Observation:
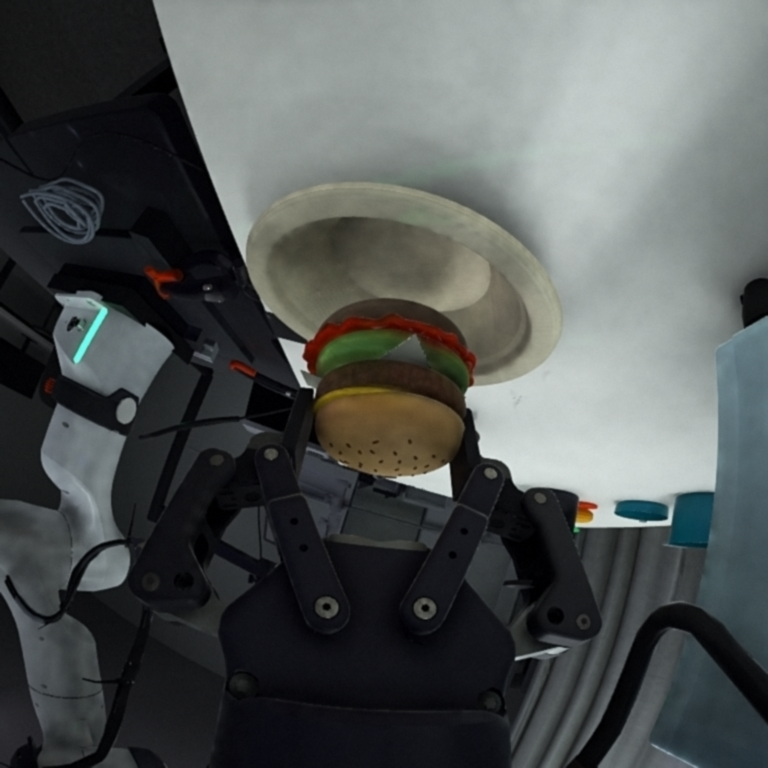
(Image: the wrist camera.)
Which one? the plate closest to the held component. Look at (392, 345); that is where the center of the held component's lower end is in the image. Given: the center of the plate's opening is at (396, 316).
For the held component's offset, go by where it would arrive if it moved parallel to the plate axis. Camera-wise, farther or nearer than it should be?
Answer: Farther

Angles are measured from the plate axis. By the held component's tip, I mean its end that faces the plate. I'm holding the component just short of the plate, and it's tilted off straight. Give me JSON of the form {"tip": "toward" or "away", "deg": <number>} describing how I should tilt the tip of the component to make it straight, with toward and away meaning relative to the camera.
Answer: {"tip": "toward", "deg": 11}

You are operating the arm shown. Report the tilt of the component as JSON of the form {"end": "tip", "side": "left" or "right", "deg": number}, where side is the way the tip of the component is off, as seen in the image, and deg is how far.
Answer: {"end": "tip", "side": "left", "deg": 9}

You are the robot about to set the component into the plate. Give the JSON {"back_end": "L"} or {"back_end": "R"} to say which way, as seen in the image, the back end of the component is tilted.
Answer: {"back_end": "R"}
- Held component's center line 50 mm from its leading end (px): (381, 438)
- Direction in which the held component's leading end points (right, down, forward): [0.10, -0.86, 0.50]
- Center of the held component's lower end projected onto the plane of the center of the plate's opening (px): (398, 325)
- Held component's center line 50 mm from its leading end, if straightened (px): (361, 439)
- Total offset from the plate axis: 9 mm
